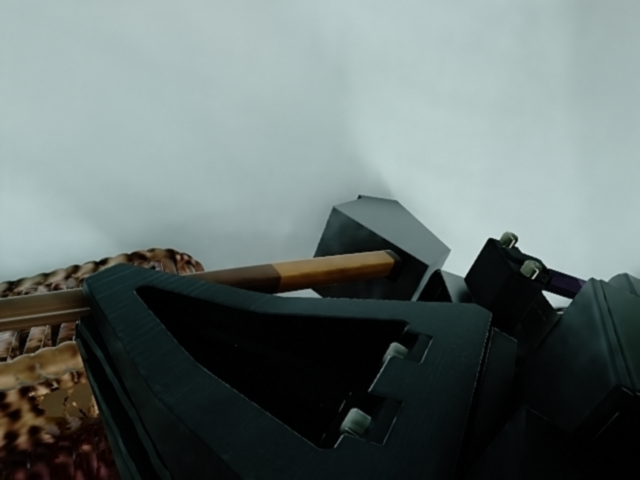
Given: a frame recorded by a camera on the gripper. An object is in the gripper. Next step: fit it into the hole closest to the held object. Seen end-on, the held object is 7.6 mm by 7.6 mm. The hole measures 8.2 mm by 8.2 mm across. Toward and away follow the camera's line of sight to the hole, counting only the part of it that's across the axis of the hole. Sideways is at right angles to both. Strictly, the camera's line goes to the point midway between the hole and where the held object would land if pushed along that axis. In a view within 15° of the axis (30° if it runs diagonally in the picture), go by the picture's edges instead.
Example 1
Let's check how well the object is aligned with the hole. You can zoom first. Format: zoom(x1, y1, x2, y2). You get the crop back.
zoom(340, 220, 440, 320)
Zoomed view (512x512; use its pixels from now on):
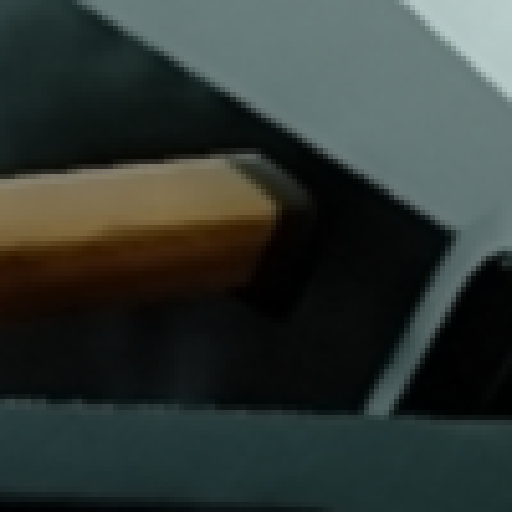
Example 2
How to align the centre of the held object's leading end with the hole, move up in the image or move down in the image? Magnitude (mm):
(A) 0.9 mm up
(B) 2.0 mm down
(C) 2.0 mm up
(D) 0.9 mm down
B
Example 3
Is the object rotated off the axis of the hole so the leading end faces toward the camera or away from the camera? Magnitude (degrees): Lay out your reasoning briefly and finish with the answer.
Leading end at (274, 216)
10 mm back along its center line: (184, 228)
If it were straight, that would be at (213, 251)
The difference has a component of 15.8 px away from the camera
At about 12.35 px/mm, that's 15.8 / 12.35 = 1.3 mm
Its rear end leans asin(1.3 / 10) = 7° that way, so its leading end points toward the camera
=> Toward, 7°
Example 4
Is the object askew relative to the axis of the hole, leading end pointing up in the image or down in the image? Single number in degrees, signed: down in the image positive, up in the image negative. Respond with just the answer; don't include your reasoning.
14
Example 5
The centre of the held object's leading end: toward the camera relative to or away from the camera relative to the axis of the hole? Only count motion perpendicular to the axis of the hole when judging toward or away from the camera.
Toward
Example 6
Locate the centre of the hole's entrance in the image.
(261, 256)
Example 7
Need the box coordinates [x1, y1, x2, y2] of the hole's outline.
[194, 182, 330, 330]
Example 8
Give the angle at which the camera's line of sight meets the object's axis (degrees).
39°
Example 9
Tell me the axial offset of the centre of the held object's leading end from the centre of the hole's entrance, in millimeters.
1.4 mm
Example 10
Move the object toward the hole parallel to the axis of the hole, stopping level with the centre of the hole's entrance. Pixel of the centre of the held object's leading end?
(282, 211)
